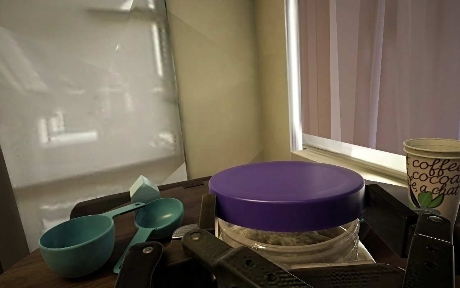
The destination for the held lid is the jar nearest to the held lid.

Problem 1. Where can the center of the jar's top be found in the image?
(285, 208)
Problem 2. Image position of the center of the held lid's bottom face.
(283, 198)
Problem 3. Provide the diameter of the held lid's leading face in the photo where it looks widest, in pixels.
157
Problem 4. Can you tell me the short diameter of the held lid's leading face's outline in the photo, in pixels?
54
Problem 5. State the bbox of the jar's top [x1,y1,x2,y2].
[219, 184, 357, 247]
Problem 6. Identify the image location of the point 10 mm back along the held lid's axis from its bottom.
(282, 182)
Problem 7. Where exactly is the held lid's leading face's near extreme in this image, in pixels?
(284, 232)
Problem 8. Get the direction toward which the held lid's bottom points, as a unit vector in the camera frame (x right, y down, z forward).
[0.06, 0.99, 0.14]
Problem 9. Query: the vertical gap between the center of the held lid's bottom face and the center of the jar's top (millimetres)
7.8
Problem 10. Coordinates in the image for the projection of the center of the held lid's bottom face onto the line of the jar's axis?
(285, 197)
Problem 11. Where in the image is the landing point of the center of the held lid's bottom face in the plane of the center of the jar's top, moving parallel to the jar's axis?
(283, 209)
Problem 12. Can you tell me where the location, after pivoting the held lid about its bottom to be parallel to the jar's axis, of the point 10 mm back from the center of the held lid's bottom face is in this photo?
(282, 183)
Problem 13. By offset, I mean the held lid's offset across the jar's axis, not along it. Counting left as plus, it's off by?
1.1 mm
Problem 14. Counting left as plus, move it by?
-1.1 mm
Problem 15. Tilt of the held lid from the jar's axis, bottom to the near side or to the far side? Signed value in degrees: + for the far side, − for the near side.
-4
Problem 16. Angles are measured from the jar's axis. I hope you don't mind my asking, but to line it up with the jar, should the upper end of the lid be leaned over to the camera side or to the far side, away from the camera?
Camera side
